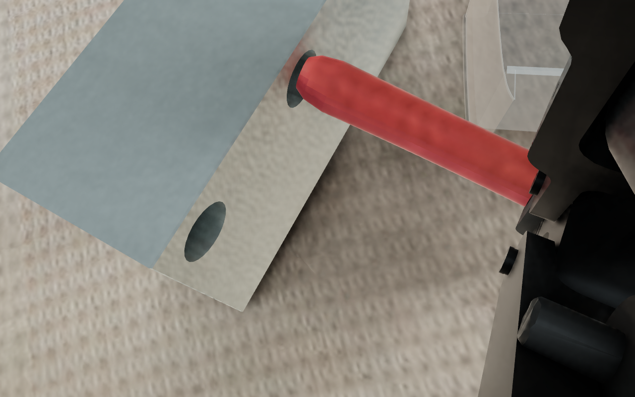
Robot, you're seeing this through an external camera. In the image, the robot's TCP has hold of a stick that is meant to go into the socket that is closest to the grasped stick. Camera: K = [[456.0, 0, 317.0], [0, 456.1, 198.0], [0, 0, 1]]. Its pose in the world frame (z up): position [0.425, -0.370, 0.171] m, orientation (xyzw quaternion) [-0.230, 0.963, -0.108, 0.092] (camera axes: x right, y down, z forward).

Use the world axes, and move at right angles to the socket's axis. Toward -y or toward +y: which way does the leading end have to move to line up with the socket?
-y

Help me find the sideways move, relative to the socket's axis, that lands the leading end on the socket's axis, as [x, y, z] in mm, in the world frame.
[0.0, -0.7, -6.4]

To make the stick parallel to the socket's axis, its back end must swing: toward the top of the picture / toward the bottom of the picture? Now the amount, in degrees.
Up, 3.5°

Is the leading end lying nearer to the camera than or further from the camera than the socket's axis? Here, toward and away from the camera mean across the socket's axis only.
Nearer

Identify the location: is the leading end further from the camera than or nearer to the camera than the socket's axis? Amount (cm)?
Nearer, 0.6 cm

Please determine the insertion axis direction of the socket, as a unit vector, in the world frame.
[1.00, 0.00, 0.00]

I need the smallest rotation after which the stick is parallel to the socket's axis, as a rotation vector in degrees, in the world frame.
[0, 12, -1]

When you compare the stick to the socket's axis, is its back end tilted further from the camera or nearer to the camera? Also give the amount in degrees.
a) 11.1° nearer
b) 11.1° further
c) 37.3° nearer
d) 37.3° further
b
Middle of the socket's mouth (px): (302, 79)
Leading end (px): (302, 72)
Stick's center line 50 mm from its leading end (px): (466, 152)
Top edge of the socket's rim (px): (313, 50)
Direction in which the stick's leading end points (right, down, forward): [-0.89, -0.45, 0.03]
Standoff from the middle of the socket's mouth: 0.2 cm
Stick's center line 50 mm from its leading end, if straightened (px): (475, 144)
